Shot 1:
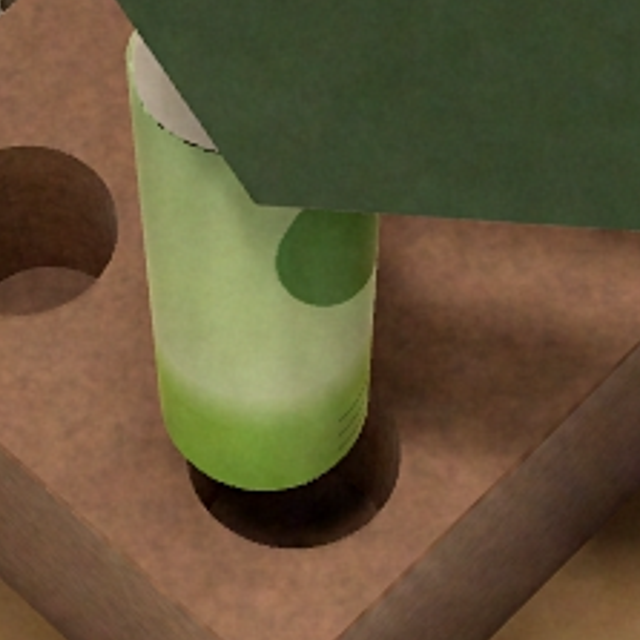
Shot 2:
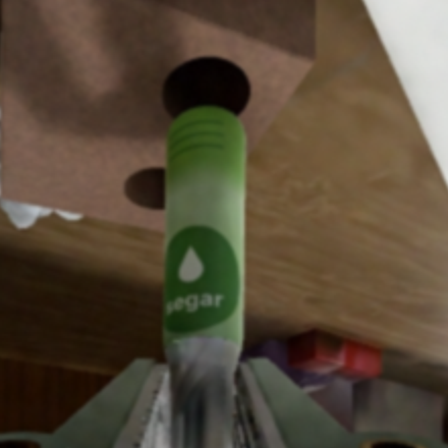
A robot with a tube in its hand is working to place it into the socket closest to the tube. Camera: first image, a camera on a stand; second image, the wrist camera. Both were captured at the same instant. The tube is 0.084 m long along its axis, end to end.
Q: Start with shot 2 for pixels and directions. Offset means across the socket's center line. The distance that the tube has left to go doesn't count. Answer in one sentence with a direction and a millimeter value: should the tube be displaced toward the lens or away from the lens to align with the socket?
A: It should be displaced 2.9 mm toward the lens.

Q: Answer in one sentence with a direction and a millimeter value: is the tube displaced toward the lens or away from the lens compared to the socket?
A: It is displaced 2.9 mm away from the lens.
